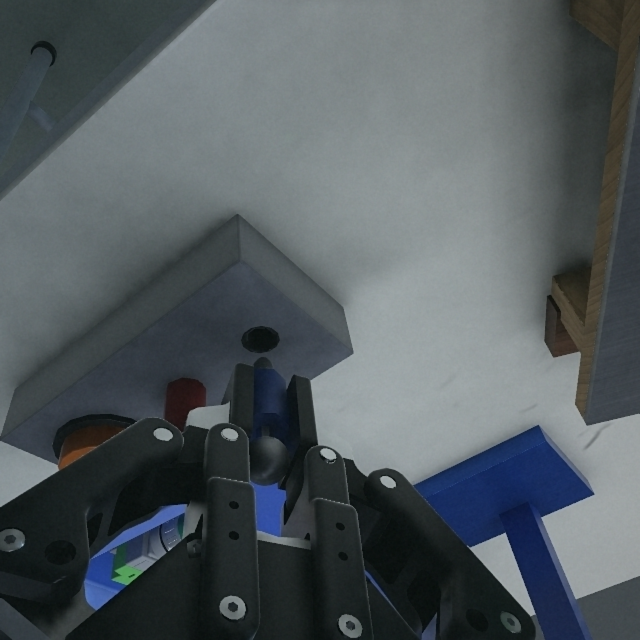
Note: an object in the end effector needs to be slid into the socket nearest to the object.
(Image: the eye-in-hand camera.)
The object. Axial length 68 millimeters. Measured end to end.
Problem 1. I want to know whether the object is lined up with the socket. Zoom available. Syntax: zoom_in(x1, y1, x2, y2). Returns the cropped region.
zoom_in(210, 300, 360, 450)
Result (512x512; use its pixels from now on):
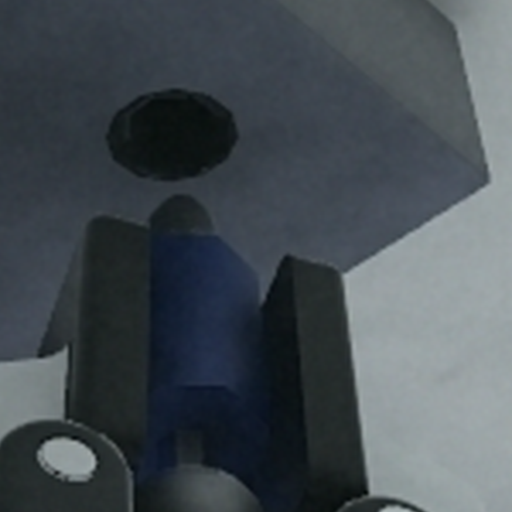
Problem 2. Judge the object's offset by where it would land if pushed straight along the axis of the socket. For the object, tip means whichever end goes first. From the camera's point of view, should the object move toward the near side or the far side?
Toward the near side.
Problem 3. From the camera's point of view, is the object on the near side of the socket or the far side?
The far side.
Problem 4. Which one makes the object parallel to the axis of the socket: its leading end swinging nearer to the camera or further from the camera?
Nearer
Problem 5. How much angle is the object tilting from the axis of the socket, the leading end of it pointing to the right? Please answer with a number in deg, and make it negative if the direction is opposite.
1.6
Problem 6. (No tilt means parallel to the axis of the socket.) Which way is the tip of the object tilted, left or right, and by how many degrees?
Right, 1.6 degrees
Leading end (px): (180, 211)
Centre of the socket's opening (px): (172, 136)
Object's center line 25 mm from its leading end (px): (183, 332)
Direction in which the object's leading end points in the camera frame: [-0.10, -0.45, 0.89]
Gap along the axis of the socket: 7 mm
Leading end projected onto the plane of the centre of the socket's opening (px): (177, 170)
